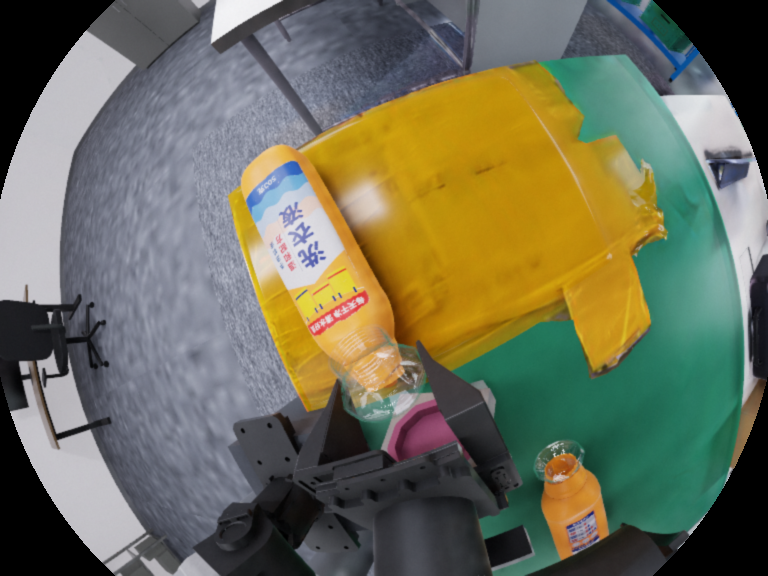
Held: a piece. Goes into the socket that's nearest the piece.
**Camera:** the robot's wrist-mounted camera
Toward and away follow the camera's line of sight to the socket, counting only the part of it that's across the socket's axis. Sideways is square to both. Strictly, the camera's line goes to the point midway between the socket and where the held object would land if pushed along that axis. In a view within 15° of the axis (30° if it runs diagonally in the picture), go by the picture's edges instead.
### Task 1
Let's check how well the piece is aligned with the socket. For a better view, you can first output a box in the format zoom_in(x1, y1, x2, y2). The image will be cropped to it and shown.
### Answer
zoom_in(320, 310, 510, 500)
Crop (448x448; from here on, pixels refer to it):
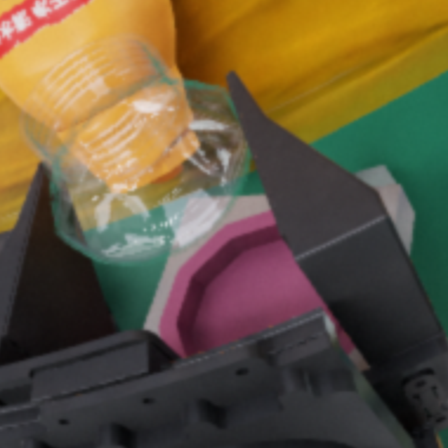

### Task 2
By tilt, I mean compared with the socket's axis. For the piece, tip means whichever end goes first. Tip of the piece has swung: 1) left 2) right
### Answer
1

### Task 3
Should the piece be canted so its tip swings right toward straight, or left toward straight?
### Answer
Right

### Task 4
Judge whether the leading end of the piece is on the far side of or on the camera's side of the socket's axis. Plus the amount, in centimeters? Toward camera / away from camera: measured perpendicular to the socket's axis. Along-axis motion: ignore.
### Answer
Far side, 1.36 cm

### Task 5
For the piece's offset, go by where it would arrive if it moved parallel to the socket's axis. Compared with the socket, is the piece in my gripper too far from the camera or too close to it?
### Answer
It's too far from the camera.

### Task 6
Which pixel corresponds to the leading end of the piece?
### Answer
x=158, y=181

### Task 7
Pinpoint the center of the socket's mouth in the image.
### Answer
x=260, y=304

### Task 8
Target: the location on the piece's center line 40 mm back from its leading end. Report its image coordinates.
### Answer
x=89, y=94

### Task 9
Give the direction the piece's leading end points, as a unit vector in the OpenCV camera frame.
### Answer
[0.47, 0.78, 0.41]

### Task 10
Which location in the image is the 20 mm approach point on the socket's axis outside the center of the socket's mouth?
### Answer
x=235, y=281

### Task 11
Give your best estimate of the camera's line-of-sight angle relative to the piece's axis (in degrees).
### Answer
48 degrees

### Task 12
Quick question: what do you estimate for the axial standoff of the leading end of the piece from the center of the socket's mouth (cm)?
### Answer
6.51 cm

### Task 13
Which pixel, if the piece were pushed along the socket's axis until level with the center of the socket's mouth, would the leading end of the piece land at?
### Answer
x=249, y=272

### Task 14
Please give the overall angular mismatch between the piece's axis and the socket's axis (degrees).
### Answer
3 degrees

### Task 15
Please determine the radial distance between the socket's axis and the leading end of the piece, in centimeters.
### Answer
1.48 cm
